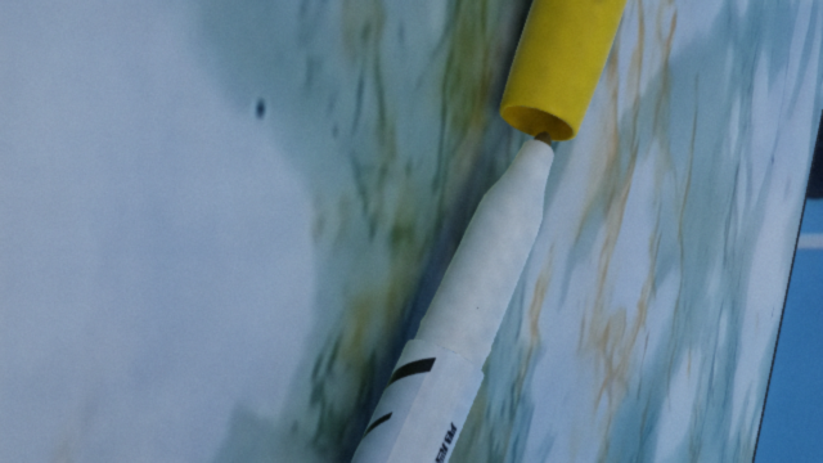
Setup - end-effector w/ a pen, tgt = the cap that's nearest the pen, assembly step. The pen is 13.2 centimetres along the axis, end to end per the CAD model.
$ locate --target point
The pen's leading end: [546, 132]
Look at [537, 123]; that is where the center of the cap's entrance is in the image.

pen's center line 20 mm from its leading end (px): [486, 266]
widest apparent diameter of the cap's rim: 72 px
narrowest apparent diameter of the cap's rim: 26 px
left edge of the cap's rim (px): [503, 112]
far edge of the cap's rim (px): [533, 135]
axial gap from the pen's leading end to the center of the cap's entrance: 0.6 mm
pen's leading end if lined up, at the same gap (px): [536, 127]
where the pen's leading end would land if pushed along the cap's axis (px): [548, 128]
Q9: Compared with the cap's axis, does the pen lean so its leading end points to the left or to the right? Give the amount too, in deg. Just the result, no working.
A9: 5° right
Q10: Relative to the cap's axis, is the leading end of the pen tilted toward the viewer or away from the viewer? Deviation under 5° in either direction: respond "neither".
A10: away
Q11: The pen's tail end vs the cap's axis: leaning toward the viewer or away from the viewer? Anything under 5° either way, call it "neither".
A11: toward
